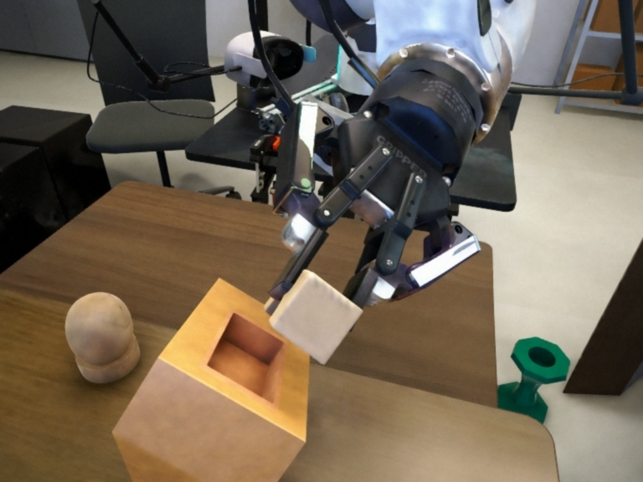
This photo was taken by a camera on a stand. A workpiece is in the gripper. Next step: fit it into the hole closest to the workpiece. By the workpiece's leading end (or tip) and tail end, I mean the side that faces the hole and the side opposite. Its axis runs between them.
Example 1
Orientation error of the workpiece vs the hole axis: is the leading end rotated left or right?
Left
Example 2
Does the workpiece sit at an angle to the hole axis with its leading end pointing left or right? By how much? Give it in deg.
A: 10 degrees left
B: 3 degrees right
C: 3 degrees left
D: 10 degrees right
C
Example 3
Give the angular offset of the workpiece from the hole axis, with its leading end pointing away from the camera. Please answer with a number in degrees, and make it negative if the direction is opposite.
-16
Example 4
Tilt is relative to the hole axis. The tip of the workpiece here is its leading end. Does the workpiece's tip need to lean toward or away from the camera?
It needs to lean away from the camera.
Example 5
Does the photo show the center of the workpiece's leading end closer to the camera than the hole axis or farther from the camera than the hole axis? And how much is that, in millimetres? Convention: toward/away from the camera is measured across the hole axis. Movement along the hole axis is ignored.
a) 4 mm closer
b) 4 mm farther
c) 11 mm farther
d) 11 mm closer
a
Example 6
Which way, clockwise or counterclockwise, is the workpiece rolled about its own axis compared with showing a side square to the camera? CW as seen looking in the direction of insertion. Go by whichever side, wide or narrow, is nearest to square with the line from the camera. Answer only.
Counterclockwise
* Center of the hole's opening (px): (250,352)
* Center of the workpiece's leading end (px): (289,333)
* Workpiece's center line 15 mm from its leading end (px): (308,308)
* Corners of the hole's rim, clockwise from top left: (233,312), (284,342), (273,404), (206,365)
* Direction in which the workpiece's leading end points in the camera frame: [-0.60, 0.79, -0.11]
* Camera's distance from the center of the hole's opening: 24.5 cm
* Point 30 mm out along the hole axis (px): (282,304)
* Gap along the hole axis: 22 mm
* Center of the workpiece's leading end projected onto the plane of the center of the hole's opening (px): (266,367)
